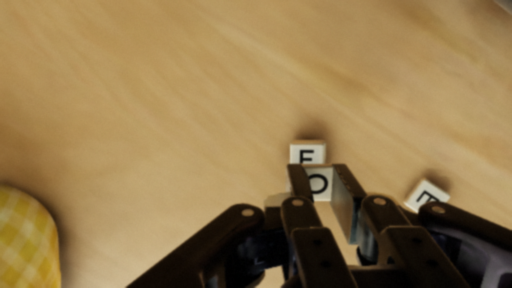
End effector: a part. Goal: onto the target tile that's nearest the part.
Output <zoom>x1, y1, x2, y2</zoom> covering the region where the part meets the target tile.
<zoom>270, 120, 370, 220</zoom>
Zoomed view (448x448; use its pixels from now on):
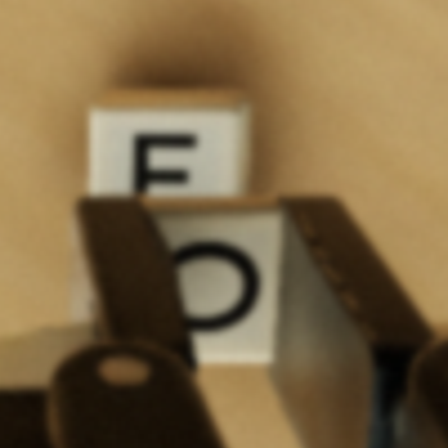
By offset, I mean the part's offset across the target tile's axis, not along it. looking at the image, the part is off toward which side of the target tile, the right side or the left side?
the right side
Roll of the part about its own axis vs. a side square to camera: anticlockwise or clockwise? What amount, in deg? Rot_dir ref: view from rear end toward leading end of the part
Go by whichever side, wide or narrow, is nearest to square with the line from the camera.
clockwise, 24 degrees
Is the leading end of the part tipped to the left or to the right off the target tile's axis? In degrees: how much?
Can't tell exactly from this view: probably between 15 degrees left and 15 degrees right. I'd look again from closer, or from another side.
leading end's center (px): (199, 271)
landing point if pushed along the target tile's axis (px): (180, 217)
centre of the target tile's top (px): (165, 178)
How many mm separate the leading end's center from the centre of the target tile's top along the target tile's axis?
Hard to tell when looking along the axis: probably 11 to 32 mm. A look from the side would settle it.
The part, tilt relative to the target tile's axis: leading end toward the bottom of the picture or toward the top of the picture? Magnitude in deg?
Can't tell exactly from this view: probably between 16 degrees up and 14 degrees down. A closer look or another angle would help.
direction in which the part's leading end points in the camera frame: [-0.02, -0.33, 0.94]
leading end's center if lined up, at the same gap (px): (182, 227)
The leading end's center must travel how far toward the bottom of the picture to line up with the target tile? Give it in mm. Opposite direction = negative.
-5
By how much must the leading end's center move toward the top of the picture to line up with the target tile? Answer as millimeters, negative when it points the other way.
5
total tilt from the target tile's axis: 11 degrees
